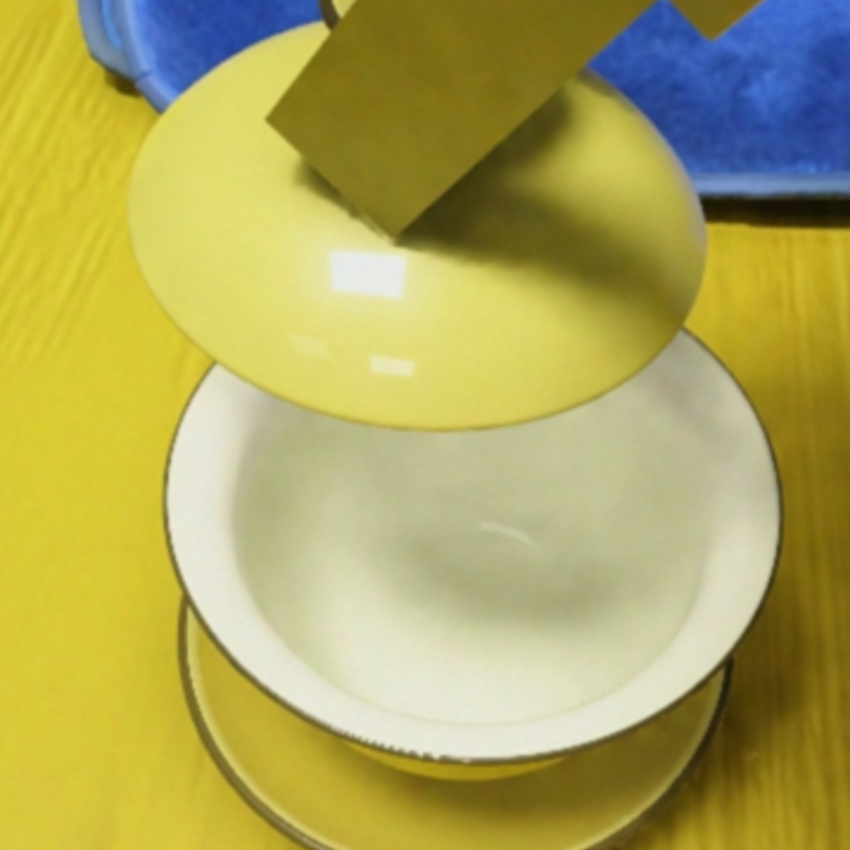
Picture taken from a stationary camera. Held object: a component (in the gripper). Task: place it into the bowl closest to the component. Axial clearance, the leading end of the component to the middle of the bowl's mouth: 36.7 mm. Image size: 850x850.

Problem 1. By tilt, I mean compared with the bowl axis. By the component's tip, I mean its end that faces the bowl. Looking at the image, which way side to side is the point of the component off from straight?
Left
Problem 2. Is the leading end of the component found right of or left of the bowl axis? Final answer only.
Left
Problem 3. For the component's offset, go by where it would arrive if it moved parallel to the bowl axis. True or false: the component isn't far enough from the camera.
False
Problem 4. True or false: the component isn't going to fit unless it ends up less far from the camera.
True
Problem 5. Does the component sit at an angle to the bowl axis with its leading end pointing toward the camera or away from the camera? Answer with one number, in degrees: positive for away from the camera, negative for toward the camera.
1
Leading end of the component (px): (426, 206)
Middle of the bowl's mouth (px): (481, 467)
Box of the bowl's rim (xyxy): [183, 262, 766, 746]
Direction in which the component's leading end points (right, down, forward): [-0.15, 0.63, 0.77]
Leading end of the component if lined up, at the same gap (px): (496, 295)
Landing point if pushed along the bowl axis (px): (422, 383)
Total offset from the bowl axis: 18.2 mm
